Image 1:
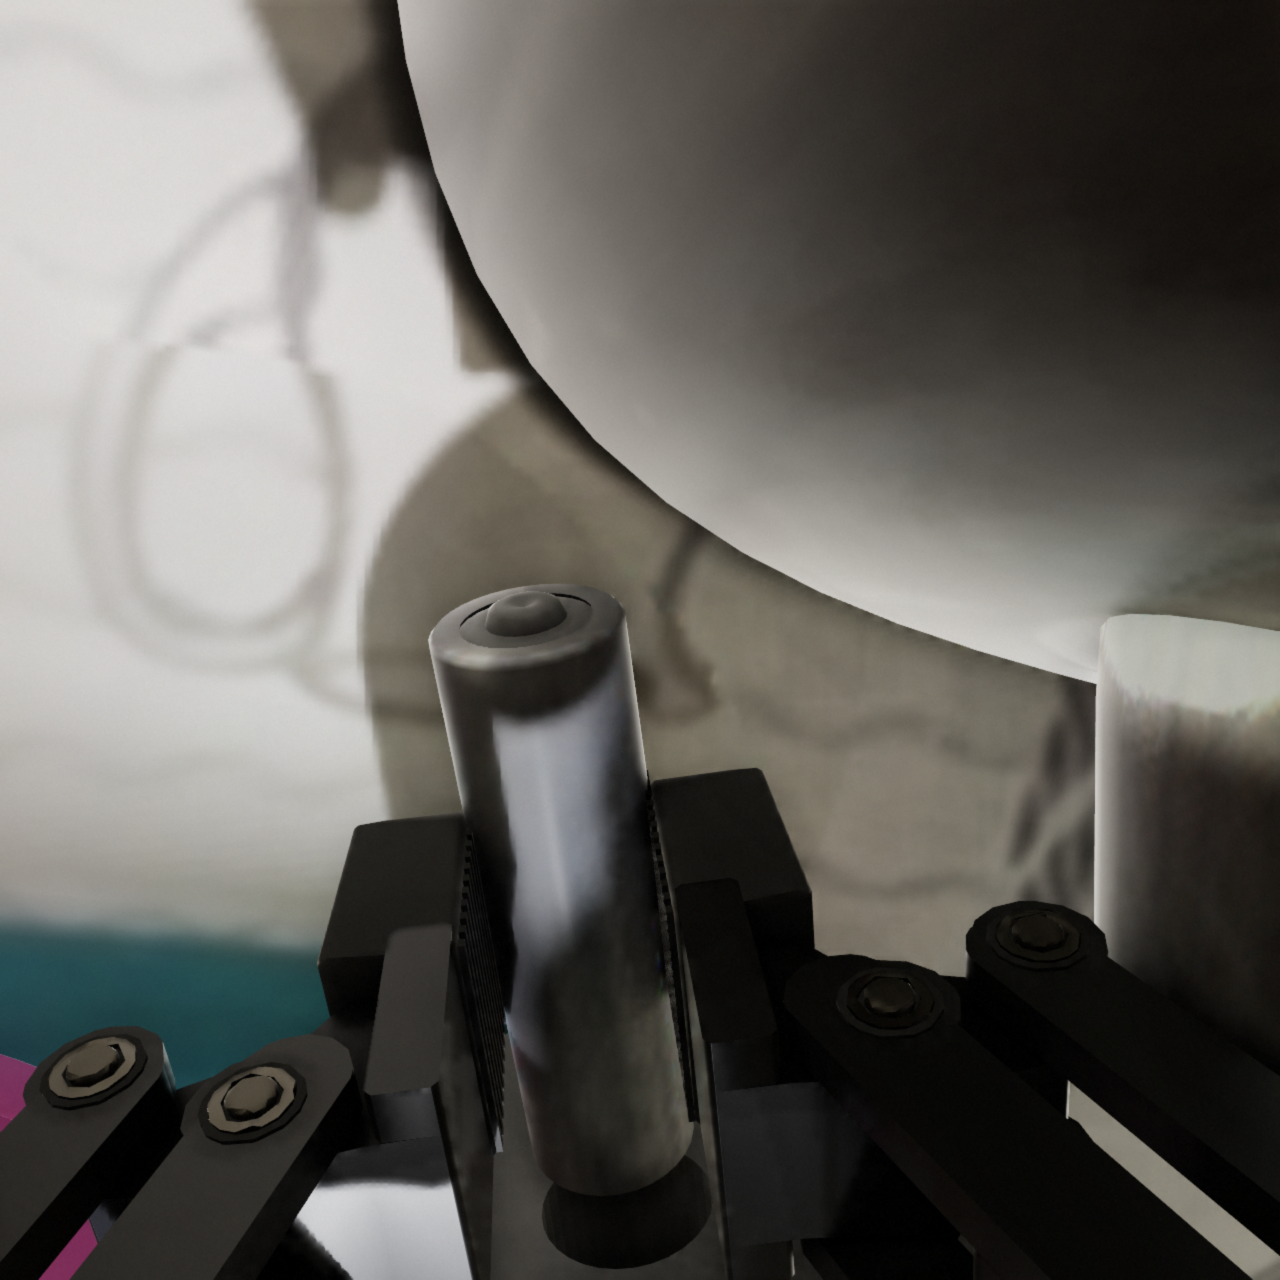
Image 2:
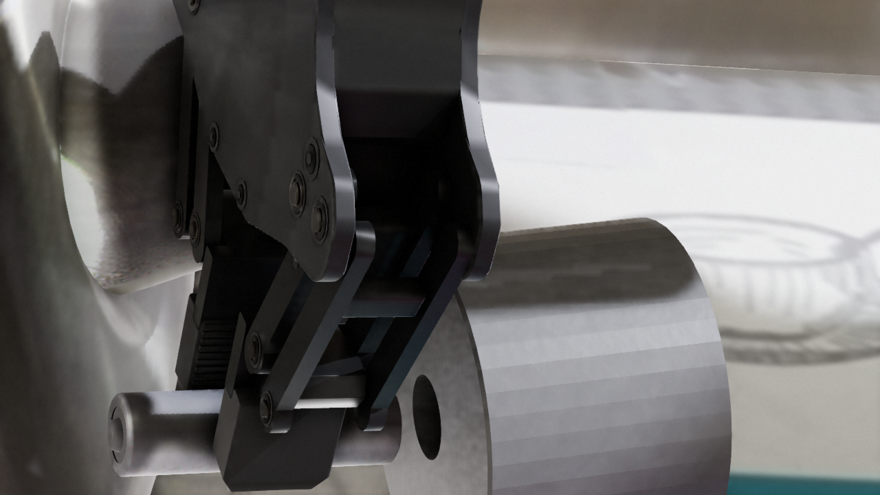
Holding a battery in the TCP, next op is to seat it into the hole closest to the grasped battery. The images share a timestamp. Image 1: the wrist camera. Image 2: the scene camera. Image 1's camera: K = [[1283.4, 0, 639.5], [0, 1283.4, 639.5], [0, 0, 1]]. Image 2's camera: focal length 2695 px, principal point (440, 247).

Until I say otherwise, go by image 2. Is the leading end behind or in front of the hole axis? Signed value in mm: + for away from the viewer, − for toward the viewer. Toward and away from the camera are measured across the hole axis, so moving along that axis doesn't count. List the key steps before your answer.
Image 2: leading end at (388, 423), hole at (426, 417)
Image 1: leading end at (613, 1134), hole at (627, 1202)
Let g be the gap along the axis, d the offset away from image 2's camera, and s the offset downward in image 2
s ≈ 0.2 mm
In image 2 it looks 6.5 mm out along the axis: 0.95 g + 0.31 d = 6.5
In image 1 it looks -0.4 mm across the axis (right is positive): 0.8 d - 0.6 s = -0.4
Solving: g = 7.0 mm, d = -0.4 mm
=> -0.4
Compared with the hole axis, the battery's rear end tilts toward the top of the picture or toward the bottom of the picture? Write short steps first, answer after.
Leading end at (388, 423)
30 mm back along its center line: (217, 430)
If it were straight, that would be at (214, 445)
The difference has a component of 14.3 px toward the top of the picture
At about 6.14 px/mm, that's 14.3 / 6.14 = 2.3 mm
Its rear end leans asin(2.3 / 30) = 4° that way, so its leading end points toward the bottom of the picture
=> Up
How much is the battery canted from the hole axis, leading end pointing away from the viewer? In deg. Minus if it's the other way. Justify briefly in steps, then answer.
If it were straight, the battery would be seen about 73° from end-on
It's seen about 68° from end-on
Its rear end leans 73 - 68 = 5° toward the viewer, so its leading end points away from the viewer
=> 5
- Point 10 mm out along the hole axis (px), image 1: (613, 1103)
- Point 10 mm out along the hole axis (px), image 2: (370, 424)
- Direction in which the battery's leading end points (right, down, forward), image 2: [0.92, -0.01, 0.39]
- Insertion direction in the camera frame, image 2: [0.94, -0.10, 0.32]
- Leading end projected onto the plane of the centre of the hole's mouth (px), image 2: (427, 418)
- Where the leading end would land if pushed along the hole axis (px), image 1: (623, 1203)
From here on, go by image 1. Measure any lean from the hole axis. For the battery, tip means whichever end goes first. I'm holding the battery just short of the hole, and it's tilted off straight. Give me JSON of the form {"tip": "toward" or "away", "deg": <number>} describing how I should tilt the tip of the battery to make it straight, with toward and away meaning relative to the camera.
{"tip": "toward", "deg": 6}
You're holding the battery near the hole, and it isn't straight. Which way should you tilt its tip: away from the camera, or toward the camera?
toward
